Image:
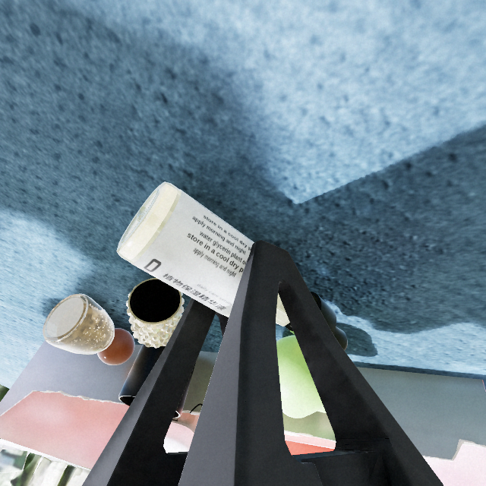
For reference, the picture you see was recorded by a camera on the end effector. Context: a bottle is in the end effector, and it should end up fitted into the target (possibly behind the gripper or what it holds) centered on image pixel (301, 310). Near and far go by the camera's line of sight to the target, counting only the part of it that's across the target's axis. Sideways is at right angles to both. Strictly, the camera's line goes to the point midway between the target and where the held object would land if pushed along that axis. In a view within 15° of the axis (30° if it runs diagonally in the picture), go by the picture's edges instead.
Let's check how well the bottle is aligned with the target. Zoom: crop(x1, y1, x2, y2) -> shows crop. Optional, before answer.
crop(190, 210, 350, 370)
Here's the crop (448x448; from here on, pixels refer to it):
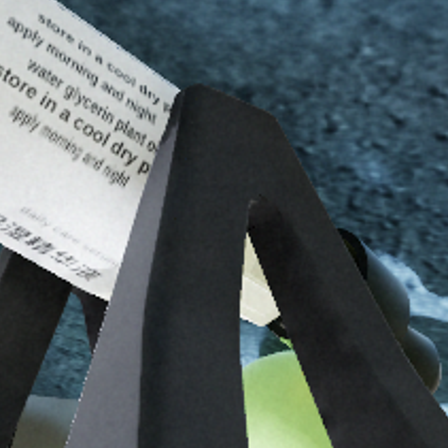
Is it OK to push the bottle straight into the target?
No. Tilt the bottle's rear end 7° up in the image and 5° closer to the camera, pivoting on its leading end. Move the bottle 0.0034 m up in the image. Then guide it straight in.
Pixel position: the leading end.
(271, 278)
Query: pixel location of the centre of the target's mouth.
(311, 281)
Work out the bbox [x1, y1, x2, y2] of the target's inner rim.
[266, 235, 359, 331]
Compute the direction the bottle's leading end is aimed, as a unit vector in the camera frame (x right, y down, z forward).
[0.75, 0.53, 0.39]
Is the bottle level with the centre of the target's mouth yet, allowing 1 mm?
No
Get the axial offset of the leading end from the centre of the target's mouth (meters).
0.0063 m
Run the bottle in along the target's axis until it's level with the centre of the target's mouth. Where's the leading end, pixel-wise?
(297, 301)
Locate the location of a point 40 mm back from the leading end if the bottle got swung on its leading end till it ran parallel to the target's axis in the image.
(75, 104)
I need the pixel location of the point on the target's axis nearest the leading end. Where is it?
(286, 258)
